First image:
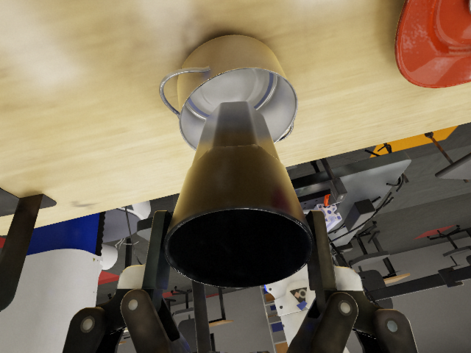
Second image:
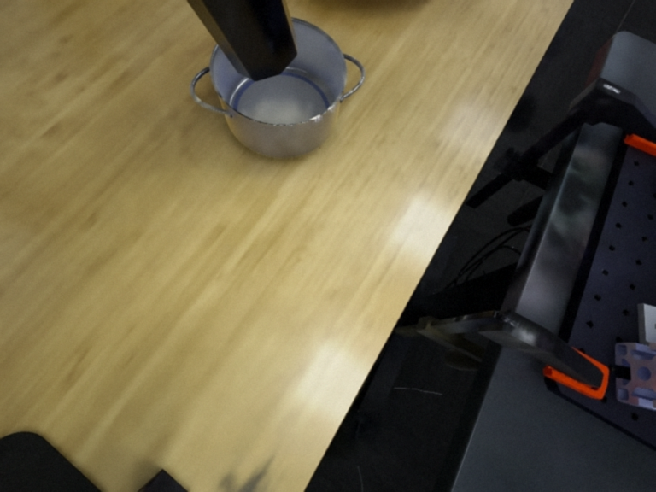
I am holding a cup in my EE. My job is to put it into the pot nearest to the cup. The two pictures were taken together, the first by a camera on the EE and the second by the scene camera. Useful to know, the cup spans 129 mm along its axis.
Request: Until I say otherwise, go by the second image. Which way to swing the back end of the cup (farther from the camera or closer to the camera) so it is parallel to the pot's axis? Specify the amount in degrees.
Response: Closer, 5°

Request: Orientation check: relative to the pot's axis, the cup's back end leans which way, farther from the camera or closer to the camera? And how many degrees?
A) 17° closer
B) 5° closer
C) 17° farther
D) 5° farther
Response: D

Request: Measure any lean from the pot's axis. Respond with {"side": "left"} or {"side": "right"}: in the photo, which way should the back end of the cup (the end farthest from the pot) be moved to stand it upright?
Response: {"side": "right"}

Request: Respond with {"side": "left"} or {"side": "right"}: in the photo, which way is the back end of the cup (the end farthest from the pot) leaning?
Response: {"side": "left"}
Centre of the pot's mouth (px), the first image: (239, 122)
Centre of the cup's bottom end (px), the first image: (235, 128)
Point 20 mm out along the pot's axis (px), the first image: (244, 137)
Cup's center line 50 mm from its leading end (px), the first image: (236, 161)
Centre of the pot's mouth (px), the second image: (279, 67)
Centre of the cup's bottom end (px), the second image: (266, 55)
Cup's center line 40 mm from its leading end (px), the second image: (243, 5)
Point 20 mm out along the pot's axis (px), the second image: (278, 47)
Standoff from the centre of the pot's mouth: 0.0125 m
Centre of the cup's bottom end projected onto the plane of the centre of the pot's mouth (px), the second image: (268, 67)
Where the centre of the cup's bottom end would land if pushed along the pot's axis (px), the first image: (232, 118)

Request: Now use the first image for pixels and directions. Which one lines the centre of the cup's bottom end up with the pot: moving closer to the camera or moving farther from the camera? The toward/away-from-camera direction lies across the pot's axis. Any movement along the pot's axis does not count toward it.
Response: Farther

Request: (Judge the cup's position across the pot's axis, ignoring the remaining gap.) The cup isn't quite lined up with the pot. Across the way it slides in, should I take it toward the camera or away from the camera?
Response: away
